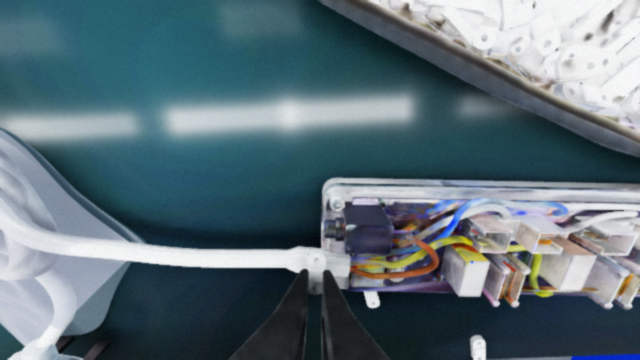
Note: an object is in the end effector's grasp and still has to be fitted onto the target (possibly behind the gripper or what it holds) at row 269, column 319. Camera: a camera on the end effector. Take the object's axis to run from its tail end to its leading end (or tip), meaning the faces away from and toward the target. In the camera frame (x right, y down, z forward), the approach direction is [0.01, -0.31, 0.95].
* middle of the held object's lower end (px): x=316, y=269
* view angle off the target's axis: 39°
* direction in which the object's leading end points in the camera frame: [0.01, -0.29, 0.96]
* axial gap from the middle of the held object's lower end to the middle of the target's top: 4.5 mm
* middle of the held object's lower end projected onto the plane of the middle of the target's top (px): x=316, y=263
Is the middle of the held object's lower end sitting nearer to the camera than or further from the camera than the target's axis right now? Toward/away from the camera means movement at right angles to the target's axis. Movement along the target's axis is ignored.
nearer
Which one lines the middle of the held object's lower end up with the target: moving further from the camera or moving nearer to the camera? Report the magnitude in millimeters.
3.5 mm further
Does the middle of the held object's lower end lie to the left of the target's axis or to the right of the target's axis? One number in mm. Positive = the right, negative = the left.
-1.7
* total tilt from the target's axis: 1°
